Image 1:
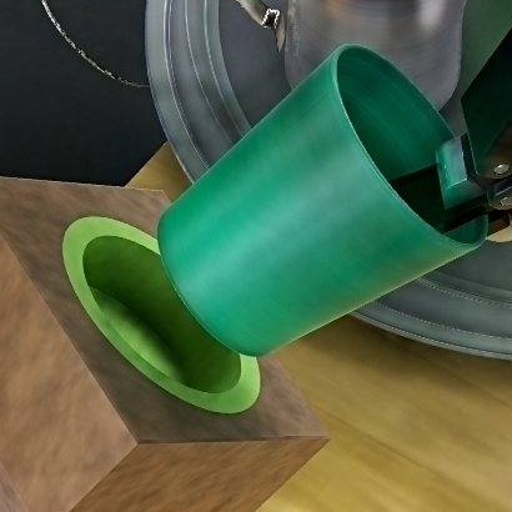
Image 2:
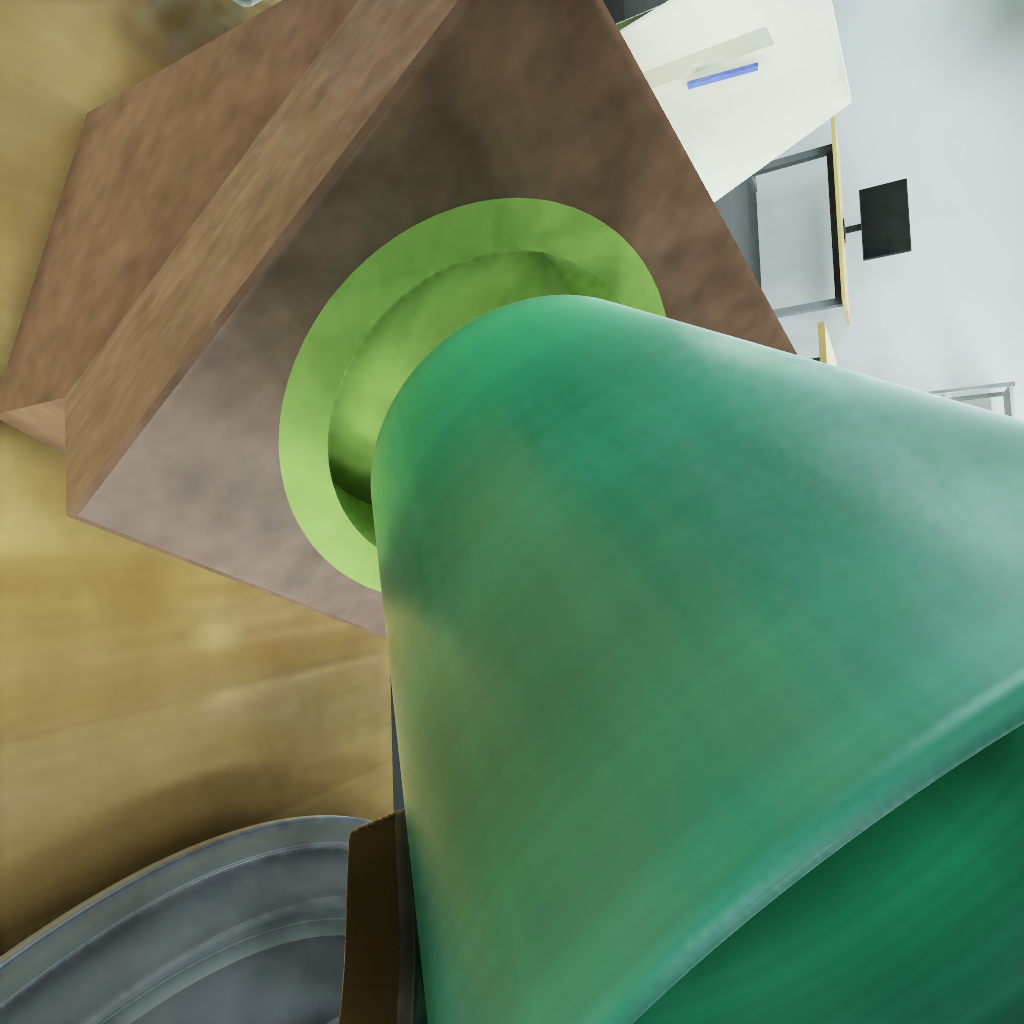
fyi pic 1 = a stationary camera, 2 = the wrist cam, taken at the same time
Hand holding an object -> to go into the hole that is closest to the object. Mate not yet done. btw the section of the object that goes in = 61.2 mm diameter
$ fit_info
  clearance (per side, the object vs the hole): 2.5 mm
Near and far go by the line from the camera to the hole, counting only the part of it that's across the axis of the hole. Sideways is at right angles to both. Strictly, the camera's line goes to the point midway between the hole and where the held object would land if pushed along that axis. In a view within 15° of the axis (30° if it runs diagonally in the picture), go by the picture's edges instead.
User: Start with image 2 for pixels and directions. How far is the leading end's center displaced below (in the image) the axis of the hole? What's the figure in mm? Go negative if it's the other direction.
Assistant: -0.4
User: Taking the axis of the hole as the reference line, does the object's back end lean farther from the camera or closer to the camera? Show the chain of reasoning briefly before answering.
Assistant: If it were straight, the object would be seen about 43° from end-on
It's seen about 35° from end-on
Its back end leans 43 - 35 = 8° closer to the camera, so its leading end points farther from the camera
=> Closer
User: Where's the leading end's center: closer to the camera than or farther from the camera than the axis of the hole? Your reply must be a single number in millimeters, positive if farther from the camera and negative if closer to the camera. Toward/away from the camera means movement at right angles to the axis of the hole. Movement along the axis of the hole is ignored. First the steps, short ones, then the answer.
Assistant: Image 2: leading end at (538, 463), hole at (498, 428)
Image 1: leading end at (212, 284), hole at (162, 313)
Let g be the gap along the axis, d the offset away from image 2's camera, and s the offset downward in image 2
s ≈ -0.4 mm
In image 2 it looks 8.9 mm out along the axis: 0.63 g + 0.78 d = 8.9
In image 1 it looks 17.8 mm out along the axis: 0.9 g + 0.21 d + 0.38 s = 17.8
Solving: g = 21.3 mm, d = -5.8 mm
=> -5.8
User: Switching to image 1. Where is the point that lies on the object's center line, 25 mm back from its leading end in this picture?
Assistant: (271, 243)
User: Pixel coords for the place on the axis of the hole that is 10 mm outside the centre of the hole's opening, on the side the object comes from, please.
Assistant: (182, 293)
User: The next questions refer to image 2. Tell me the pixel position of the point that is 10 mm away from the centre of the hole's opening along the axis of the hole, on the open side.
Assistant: (523, 452)
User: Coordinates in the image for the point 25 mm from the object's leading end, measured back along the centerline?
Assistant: (606, 545)
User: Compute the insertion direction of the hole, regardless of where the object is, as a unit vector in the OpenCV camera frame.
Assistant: [-0.47, -0.52, 0.71]
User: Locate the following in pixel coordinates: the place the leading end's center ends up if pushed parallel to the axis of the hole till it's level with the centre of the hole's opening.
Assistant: (482, 411)
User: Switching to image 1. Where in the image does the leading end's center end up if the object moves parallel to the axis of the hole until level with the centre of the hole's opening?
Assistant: (170, 326)
